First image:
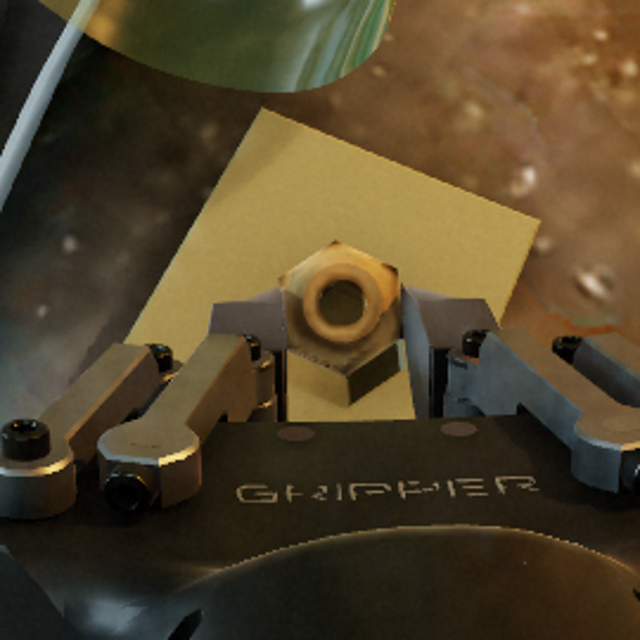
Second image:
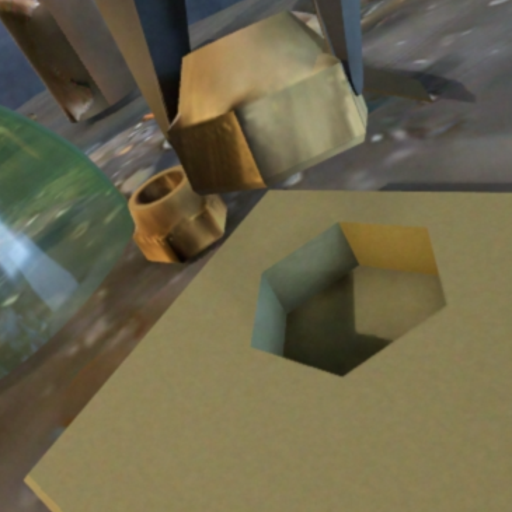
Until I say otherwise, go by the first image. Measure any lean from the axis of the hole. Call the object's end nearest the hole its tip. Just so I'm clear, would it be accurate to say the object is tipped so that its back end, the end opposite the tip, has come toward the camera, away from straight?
Yes
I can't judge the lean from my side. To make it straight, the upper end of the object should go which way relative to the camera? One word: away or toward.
away
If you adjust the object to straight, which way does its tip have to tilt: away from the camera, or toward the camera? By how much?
Toward the camera, 14 degrees
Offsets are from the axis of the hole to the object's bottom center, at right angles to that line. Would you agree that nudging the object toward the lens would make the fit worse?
Yes
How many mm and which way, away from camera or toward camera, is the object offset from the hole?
2.4 mm toward the camera.
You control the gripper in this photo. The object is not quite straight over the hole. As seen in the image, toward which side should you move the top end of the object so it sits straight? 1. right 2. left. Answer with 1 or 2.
2
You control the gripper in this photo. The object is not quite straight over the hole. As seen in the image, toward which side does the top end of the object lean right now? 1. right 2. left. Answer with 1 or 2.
1
